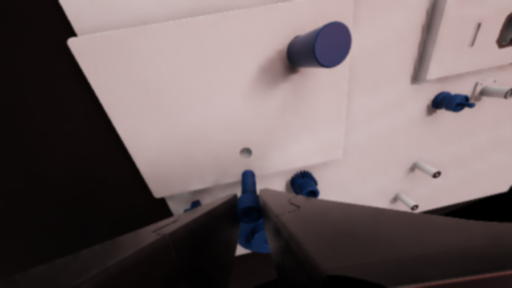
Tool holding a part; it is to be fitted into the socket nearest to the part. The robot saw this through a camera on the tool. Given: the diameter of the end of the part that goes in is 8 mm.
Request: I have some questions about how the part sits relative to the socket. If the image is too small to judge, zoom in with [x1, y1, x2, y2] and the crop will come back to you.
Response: [200, 130, 300, 230]
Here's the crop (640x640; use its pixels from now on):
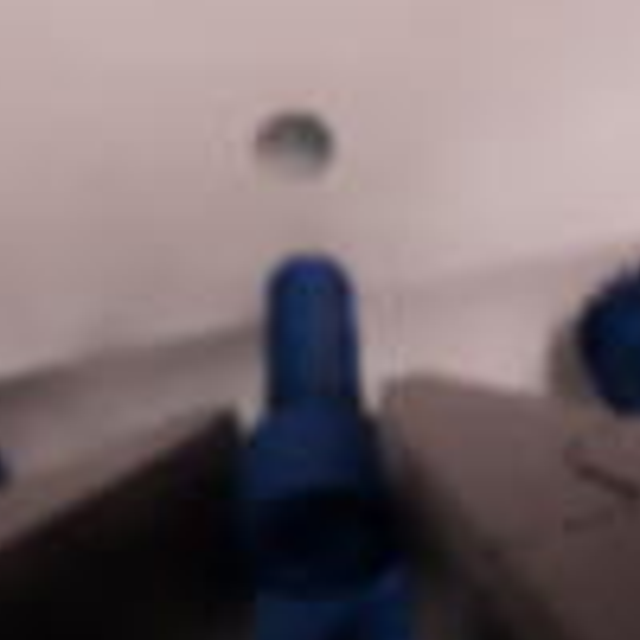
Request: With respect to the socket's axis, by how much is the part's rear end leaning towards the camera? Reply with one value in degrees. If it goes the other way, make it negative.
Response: -4.1
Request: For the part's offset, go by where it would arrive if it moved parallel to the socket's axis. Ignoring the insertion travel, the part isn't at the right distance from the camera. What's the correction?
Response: Bring it closer to the camera.
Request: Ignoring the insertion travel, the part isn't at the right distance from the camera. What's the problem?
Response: It's too far from the camera.
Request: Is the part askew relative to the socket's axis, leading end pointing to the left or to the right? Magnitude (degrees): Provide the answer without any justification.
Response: right, 4.1°
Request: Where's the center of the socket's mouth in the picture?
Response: (293, 149)
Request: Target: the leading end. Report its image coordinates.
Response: (309, 287)
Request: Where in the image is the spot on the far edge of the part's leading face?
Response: (314, 320)
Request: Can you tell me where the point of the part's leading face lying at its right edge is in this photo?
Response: (352, 282)
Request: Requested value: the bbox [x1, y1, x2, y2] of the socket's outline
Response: [253, 114, 332, 184]
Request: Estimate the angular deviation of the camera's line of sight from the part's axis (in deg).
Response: 39.9°
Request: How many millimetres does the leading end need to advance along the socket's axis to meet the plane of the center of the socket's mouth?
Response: 24.1 mm
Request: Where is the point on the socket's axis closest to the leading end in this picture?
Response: (312, 271)
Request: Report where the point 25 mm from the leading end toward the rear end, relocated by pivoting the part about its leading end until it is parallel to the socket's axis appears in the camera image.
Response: (340, 488)
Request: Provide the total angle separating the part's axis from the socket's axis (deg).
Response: 5.8°
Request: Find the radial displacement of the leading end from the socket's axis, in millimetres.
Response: 1.9 mm
